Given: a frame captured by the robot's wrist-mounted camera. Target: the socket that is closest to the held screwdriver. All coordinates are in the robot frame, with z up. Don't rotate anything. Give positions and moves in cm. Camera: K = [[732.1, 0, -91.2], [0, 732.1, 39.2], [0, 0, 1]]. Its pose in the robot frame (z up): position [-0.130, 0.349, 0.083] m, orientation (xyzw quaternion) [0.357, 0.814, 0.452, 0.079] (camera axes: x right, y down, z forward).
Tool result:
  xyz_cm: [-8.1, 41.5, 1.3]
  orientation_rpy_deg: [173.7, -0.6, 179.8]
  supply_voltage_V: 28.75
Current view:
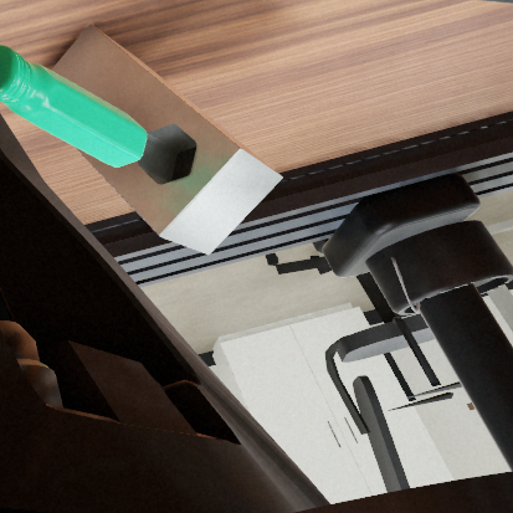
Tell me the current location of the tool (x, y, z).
[-8.1, 41.5, 1.3]

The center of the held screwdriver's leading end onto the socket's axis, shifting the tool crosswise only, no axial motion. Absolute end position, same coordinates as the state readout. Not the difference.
[-8.4, 41.5, 1.3]
